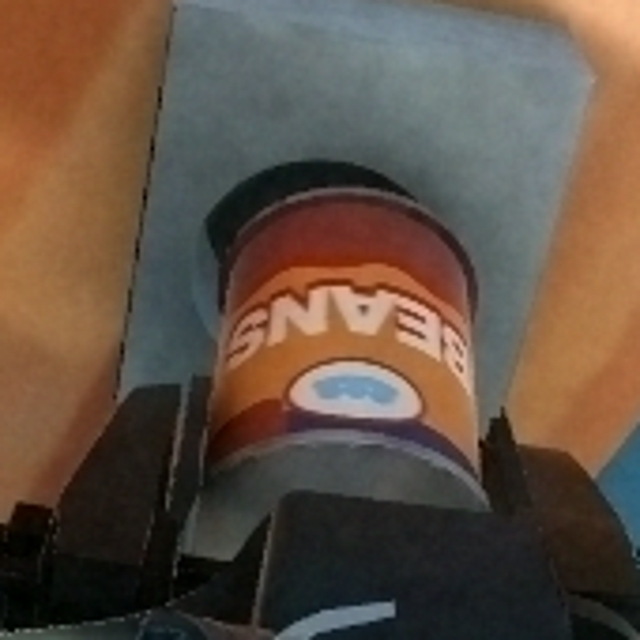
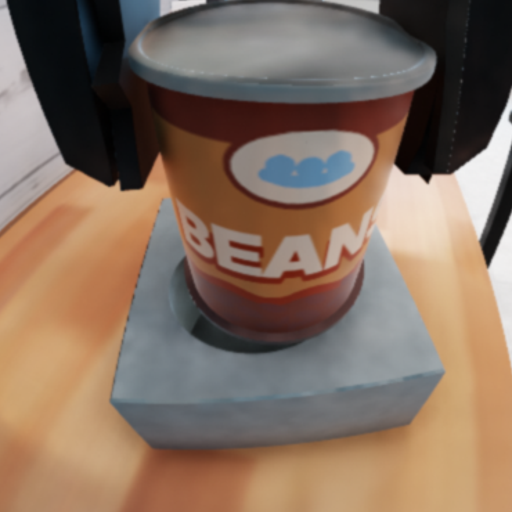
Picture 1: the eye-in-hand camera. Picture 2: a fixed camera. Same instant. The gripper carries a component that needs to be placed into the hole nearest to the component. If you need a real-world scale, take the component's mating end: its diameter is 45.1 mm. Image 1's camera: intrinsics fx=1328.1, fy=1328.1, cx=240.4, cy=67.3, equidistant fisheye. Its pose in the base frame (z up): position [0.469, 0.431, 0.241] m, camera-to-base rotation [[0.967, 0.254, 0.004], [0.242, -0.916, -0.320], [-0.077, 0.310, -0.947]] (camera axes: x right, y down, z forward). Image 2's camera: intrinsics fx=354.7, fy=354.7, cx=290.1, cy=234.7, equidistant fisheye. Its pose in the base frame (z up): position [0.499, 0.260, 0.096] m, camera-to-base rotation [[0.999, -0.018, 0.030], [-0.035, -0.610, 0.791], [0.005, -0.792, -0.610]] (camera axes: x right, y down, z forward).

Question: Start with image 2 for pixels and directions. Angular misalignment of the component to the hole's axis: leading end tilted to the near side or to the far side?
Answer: Far side

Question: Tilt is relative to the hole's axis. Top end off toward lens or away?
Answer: toward

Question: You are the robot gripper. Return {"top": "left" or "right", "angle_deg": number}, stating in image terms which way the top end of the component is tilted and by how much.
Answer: {"top": "right", "angle_deg": 2}

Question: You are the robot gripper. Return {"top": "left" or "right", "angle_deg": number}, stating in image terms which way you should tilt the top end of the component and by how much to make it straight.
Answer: {"top": "left", "angle_deg": 2}

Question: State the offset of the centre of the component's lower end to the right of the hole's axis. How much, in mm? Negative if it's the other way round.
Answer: 5.1

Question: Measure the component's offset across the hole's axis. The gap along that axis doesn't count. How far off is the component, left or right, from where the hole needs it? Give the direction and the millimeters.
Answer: 5.1 mm right
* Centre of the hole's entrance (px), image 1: [318, 279]
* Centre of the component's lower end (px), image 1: [347, 293]
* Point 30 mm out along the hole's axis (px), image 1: [314, 365]
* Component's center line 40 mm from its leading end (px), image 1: [341, 460]
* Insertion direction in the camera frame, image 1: [0.08, -0.31, 0.95]
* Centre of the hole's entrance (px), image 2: [255, 279]
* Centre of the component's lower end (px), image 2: [274, 262]
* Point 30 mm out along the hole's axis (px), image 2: [247, 176]
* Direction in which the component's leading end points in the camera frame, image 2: [-0.05, 0.66, 0.75]
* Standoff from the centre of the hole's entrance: 4.9 mm
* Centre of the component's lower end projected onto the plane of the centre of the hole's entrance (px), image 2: [274, 276]
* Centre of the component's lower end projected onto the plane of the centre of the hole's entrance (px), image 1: [347, 280]
